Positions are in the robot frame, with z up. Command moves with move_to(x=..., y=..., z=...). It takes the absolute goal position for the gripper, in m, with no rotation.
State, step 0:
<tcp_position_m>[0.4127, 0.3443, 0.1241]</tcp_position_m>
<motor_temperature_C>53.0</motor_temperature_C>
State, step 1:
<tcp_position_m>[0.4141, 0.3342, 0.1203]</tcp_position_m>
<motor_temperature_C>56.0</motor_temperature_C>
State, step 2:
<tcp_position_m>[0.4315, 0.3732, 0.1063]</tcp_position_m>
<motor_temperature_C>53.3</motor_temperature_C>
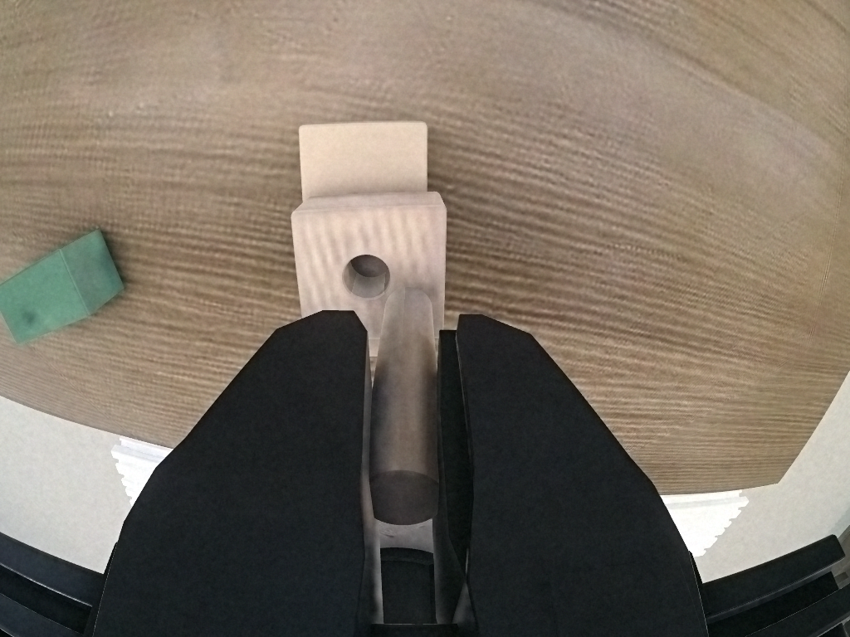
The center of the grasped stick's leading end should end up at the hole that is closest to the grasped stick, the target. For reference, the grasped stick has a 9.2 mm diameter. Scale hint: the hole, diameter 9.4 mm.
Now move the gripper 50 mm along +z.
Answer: move_to(x=0.4315, y=0.3732, z=0.1563)
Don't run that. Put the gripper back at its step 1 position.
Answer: move_to(x=0.4141, y=0.3342, z=0.1203)
